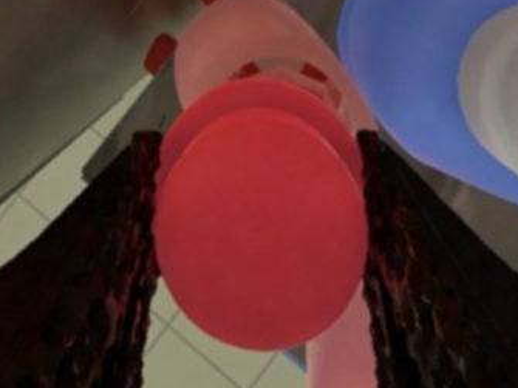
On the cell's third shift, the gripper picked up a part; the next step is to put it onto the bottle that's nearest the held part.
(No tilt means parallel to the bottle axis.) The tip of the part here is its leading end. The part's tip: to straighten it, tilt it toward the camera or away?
Toward, by 7.3°.

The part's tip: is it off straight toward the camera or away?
Away, by 7.3°.

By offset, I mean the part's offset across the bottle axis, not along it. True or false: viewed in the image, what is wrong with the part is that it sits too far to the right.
False
